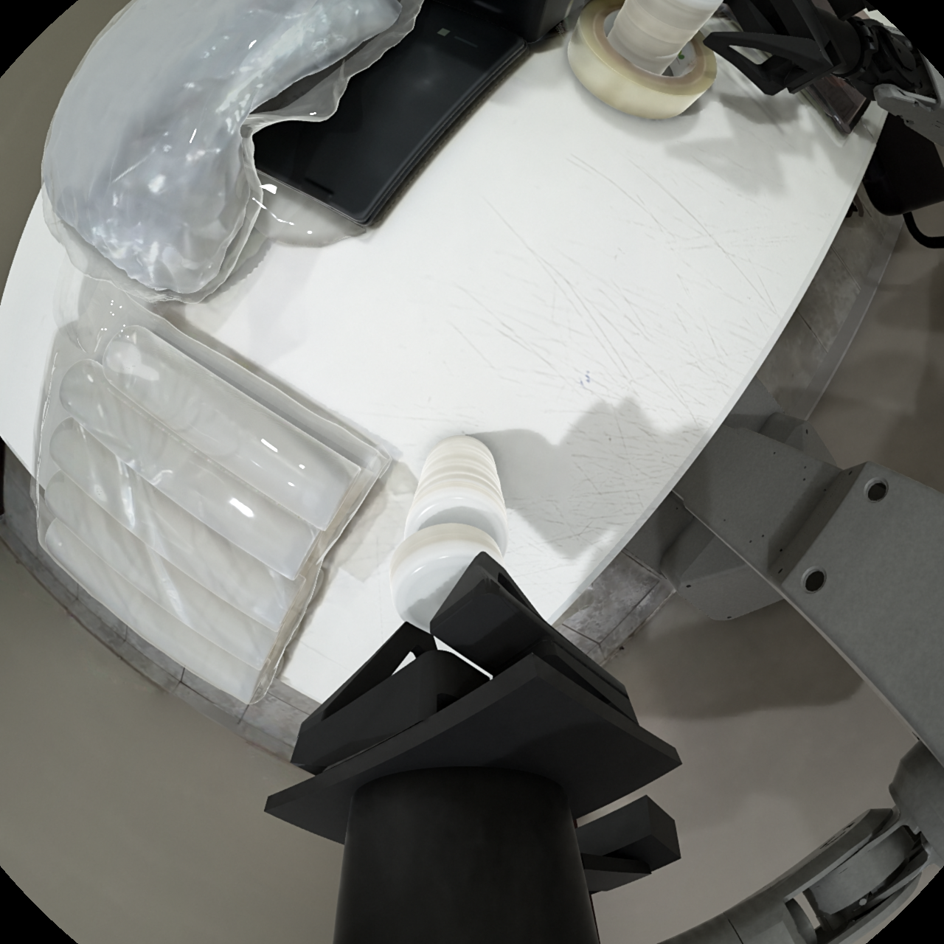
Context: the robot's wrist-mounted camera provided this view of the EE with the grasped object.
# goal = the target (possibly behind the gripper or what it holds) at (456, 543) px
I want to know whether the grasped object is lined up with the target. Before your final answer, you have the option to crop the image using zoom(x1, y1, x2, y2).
zoom(330, 430, 570, 670)
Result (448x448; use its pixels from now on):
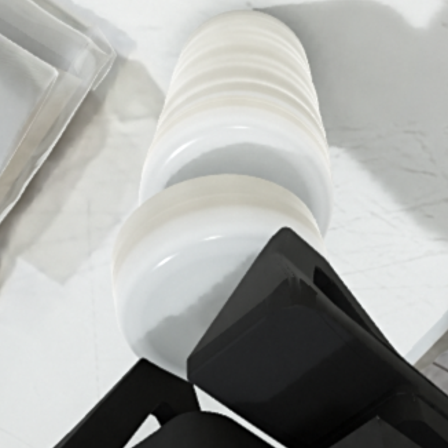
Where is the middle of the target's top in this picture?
(235, 212)
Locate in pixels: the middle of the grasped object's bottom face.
(217, 260)
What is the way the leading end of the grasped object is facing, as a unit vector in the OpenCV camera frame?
[-0.19, -0.47, 0.86]
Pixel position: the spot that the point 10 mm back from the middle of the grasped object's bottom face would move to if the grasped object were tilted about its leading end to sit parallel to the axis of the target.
(215, 281)
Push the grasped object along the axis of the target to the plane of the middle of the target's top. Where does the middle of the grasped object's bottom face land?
(219, 236)
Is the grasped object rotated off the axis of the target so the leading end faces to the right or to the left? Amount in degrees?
Left, 11 degrees
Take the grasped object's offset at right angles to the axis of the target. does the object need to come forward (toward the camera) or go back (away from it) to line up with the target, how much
forward, 7.5 mm
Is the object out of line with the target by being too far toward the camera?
No
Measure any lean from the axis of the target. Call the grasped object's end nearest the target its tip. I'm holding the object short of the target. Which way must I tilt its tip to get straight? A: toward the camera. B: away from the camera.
B
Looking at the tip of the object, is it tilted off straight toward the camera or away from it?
Toward
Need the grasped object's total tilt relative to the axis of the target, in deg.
15 degrees
